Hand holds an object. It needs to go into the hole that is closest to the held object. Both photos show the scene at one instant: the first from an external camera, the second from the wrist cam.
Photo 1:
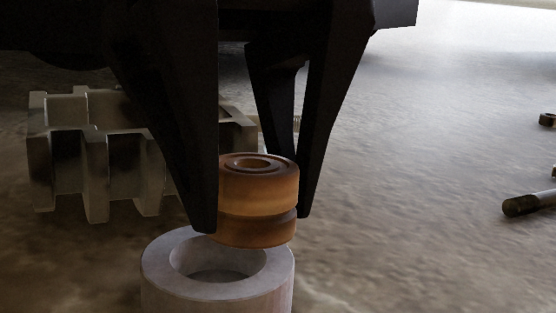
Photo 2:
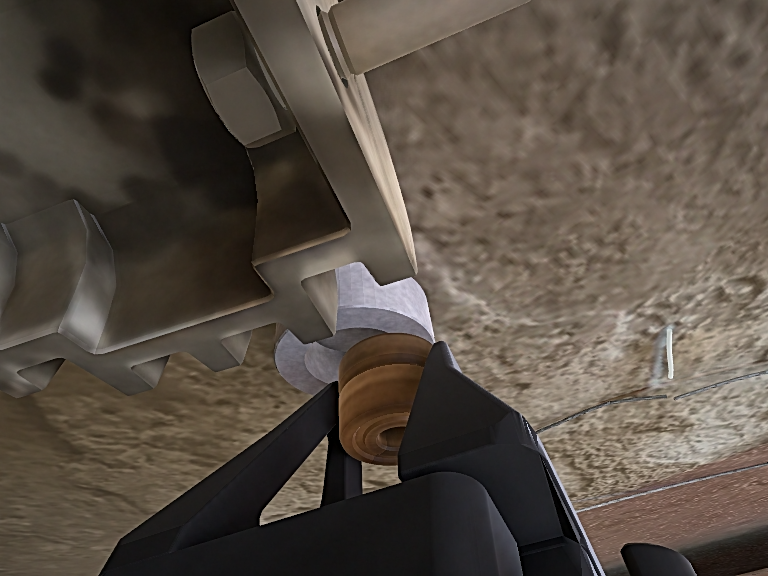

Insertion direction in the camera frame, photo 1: [-0.06, 0.94, 0.33]
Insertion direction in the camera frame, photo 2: [-0.09, -0.72, 0.68]
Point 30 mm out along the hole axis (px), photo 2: (360, 443)
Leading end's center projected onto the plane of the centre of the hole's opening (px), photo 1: (249, 249)
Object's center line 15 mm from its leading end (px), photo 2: (394, 405)
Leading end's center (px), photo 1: (249, 232)
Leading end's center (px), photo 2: (390, 365)
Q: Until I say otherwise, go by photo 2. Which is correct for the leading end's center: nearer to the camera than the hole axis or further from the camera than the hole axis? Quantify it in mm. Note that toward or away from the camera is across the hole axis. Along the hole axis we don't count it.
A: 5.3 mm nearer
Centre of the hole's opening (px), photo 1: (218, 256)
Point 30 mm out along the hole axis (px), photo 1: (220, 179)
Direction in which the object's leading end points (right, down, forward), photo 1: [-0.05, 0.97, 0.26]
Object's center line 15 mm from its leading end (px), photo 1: (251, 193)
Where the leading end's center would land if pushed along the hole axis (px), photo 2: (388, 347)
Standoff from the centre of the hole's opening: 7.2 mm
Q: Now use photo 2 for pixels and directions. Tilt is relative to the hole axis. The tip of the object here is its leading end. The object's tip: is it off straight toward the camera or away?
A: Away, by 5°.
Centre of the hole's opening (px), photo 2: (356, 359)
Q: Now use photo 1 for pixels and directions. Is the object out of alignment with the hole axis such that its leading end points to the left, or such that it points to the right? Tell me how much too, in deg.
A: 0°
